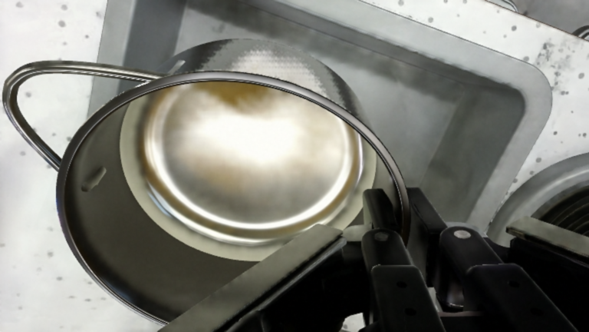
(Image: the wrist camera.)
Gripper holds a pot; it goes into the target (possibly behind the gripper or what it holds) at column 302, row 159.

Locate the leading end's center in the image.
[252, 153]
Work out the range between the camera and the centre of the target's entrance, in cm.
24.9 cm
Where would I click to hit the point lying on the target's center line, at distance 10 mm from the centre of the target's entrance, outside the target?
[302, 164]
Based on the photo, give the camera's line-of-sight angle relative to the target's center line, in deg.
20°
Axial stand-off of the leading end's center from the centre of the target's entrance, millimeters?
39.7 mm
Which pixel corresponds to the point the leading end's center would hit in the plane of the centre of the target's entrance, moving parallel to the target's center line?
[259, 131]
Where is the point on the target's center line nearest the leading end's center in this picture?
[303, 185]
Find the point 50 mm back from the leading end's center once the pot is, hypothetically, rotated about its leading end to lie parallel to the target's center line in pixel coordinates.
[240, 194]
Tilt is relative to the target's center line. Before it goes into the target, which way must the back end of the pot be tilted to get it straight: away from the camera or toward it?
The back end must be tilted 13° toward the camera.
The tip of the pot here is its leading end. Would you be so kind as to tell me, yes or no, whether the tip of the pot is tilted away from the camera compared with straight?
No
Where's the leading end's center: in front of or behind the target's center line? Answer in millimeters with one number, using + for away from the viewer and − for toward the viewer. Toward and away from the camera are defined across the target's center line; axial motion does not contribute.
-14.5
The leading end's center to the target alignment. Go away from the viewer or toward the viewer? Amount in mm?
Away, 14.5 mm
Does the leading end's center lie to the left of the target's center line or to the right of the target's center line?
Left
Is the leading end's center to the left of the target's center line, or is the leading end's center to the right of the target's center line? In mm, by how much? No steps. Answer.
Left, 27.0 mm
